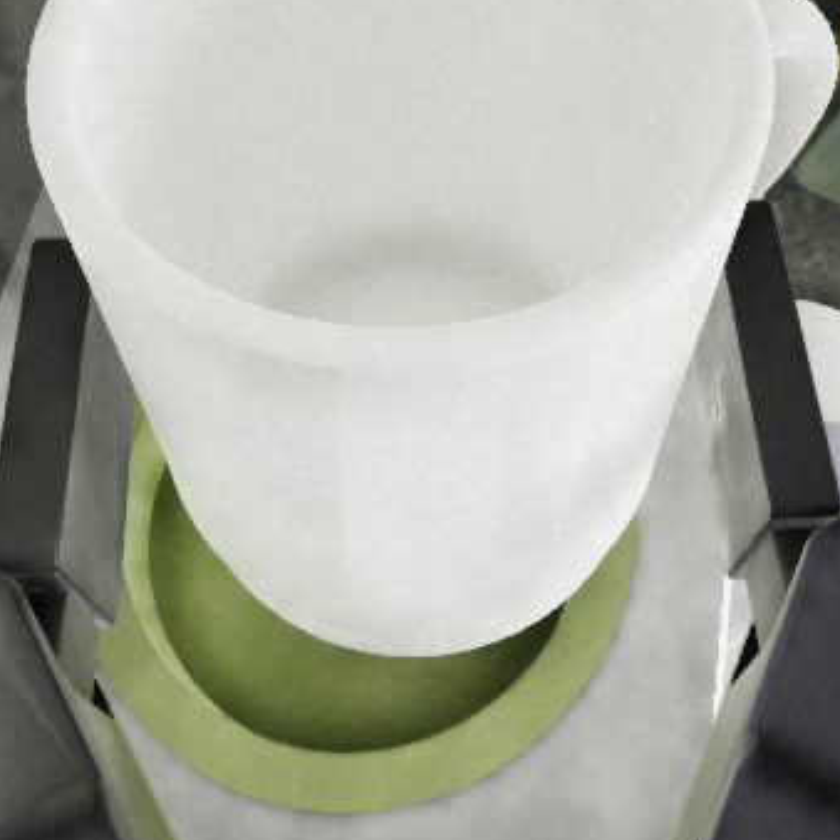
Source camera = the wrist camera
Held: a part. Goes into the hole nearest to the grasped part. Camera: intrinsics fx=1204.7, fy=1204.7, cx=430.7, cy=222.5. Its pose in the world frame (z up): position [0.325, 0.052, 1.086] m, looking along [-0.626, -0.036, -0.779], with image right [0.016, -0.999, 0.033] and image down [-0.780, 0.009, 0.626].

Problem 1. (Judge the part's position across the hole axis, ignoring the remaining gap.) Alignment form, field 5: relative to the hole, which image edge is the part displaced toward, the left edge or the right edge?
Right edge
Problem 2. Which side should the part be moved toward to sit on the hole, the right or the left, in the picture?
left
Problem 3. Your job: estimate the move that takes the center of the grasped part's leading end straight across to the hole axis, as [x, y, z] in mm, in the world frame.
[-3.7, 9.6, 7.1]
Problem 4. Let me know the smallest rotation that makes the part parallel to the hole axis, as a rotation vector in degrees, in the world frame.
[0, -9, 1]
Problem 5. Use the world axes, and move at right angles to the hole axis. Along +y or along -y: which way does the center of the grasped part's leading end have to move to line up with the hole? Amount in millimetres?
+y, 9.6 mm
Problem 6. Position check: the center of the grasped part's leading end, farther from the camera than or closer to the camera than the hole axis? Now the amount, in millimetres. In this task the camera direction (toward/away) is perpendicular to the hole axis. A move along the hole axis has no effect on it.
Farther, 6.1 mm
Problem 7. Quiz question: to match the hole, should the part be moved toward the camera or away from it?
Toward it
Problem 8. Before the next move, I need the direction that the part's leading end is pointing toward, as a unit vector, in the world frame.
[-0.96, -0.03, -0.28]
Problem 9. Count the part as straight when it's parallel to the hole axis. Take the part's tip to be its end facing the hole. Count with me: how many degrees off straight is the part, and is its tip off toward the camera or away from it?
8 degrees, toward the camera.
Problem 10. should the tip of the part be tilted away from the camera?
yes
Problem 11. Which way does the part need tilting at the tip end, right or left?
Right
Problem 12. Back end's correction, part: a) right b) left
b
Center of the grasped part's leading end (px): (414, 435)
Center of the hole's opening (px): (353, 498)
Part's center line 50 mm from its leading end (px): (408, 251)
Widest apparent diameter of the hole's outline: 475 px
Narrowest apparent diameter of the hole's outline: 458 px
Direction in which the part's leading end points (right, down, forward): [0.00, 0.58, 0.82]
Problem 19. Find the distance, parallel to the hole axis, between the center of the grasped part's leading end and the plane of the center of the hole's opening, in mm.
Can't tell exactly when looking along the axis: probably 0 to 16 mm. A side view would help.
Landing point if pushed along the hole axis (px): (415, 445)
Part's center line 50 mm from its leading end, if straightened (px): (401, 309)
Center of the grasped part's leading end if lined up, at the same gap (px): (350, 490)
